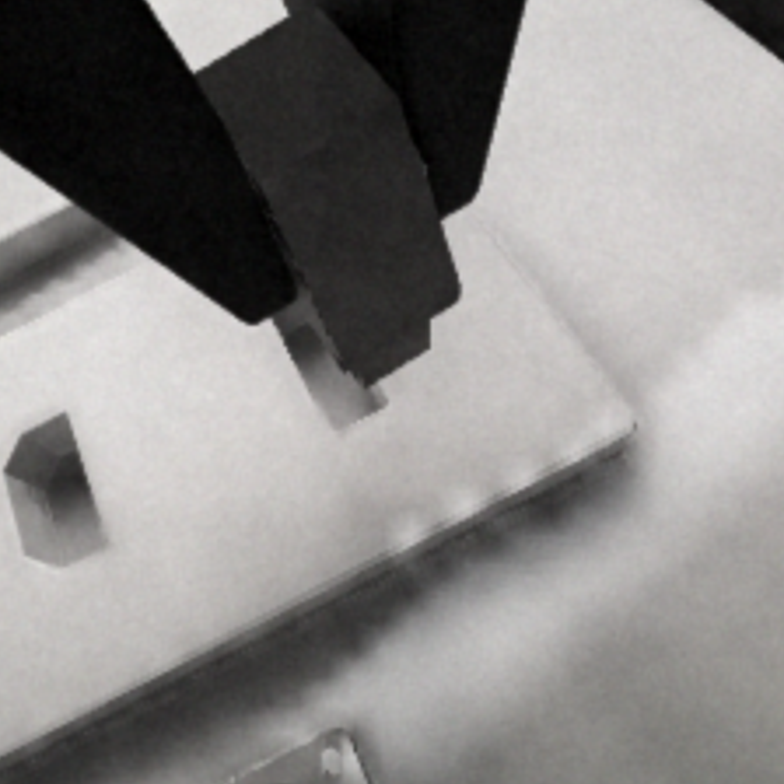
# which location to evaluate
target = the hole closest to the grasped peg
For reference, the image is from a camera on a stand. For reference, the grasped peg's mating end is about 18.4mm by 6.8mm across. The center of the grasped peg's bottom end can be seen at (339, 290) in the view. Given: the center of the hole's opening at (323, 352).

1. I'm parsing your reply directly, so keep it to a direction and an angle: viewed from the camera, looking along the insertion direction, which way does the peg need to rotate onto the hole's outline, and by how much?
clockwise 5°
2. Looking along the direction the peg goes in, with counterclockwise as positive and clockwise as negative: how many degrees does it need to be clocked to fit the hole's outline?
-5°
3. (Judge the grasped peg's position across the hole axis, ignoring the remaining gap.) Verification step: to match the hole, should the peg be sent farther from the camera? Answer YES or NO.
YES
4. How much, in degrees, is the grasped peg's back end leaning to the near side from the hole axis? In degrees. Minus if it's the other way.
+1
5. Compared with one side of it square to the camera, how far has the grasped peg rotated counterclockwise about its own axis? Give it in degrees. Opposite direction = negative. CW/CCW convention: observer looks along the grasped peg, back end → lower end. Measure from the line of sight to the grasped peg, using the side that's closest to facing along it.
+19
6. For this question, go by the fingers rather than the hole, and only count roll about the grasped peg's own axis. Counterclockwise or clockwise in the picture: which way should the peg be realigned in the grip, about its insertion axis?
clockwise
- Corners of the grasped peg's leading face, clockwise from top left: (258, 240), (318, 203), (431, 348), (363, 390)
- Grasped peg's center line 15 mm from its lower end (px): (314, 194)
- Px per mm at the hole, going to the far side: 7.5
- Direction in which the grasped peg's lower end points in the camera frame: [0.22, 0.41, 0.89]
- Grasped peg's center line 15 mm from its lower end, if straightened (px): (312, 190)
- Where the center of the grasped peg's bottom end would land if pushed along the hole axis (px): (362, 378)
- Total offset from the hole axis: 5.9 mm
